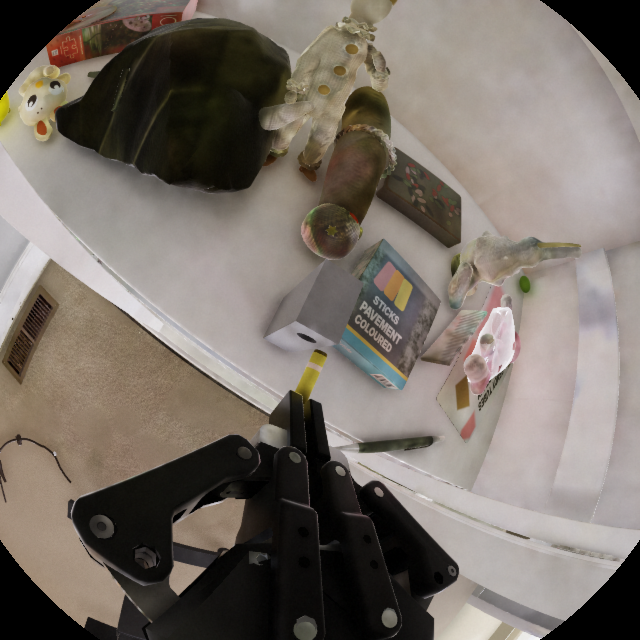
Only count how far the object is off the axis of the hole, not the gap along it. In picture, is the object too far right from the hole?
Yes
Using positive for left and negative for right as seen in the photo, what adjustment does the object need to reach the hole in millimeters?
+10 mm
